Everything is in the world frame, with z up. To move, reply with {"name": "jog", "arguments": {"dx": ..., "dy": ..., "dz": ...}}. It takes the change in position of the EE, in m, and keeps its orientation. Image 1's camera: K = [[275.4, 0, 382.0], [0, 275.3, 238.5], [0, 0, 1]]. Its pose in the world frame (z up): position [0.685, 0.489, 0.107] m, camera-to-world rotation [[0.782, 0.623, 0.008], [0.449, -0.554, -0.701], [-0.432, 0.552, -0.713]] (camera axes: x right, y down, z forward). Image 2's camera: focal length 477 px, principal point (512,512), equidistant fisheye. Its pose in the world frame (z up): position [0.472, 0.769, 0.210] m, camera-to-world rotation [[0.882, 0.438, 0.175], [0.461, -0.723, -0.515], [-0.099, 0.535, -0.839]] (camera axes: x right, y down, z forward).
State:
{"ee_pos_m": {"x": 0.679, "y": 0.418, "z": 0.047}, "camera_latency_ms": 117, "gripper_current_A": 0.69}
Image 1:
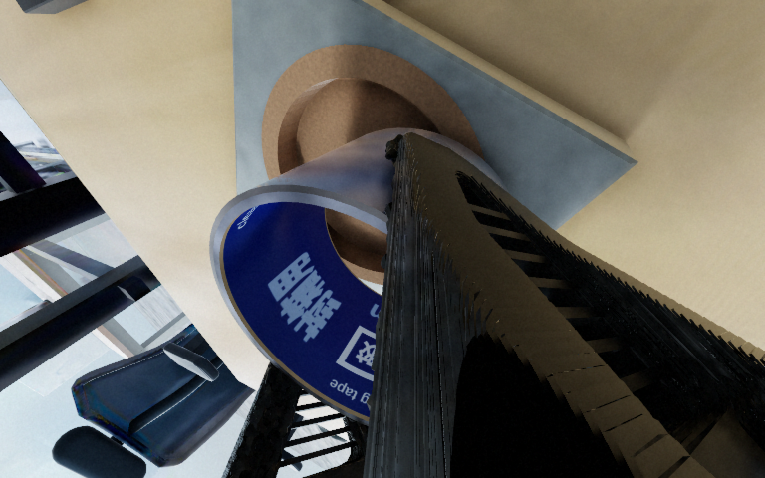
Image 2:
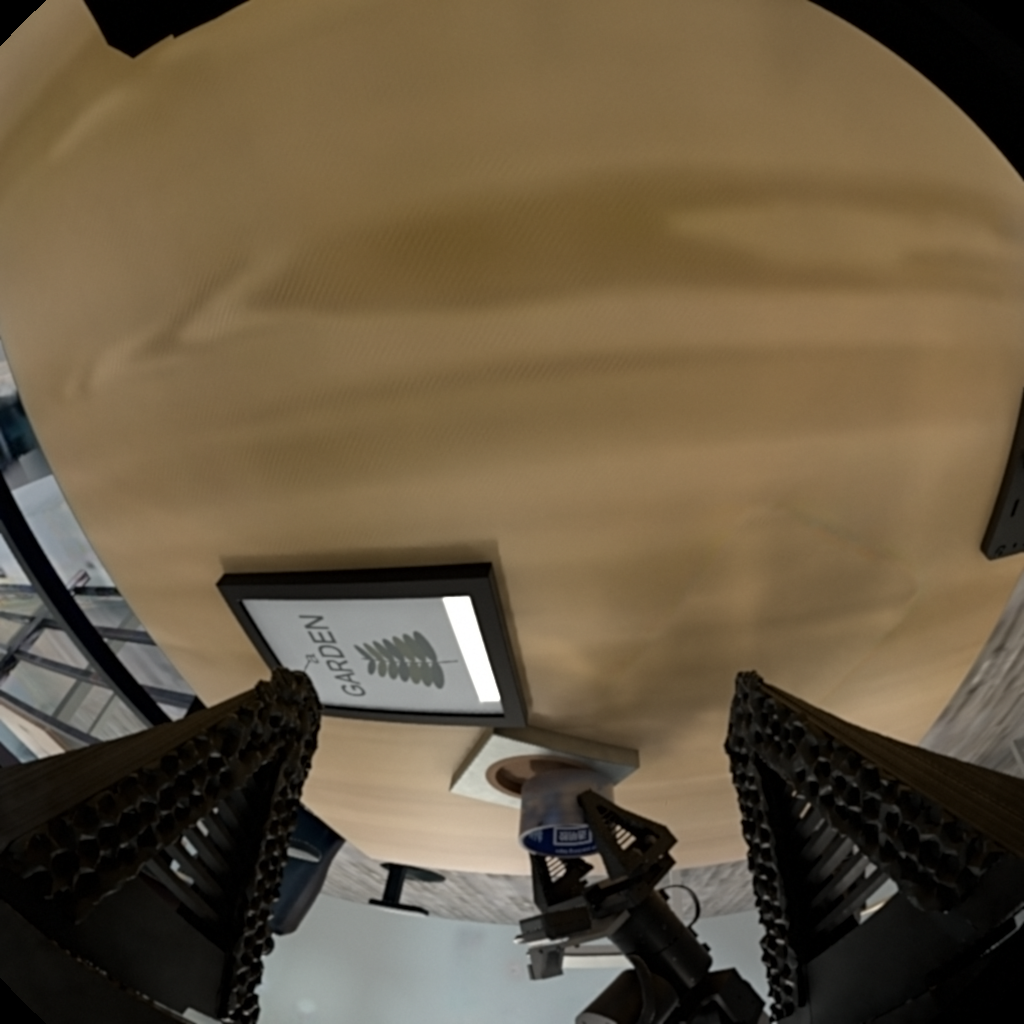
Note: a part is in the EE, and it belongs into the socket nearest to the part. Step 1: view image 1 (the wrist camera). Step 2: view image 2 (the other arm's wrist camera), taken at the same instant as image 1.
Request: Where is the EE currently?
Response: {"x": 0.679, "y": 0.418, "z": 0.047}
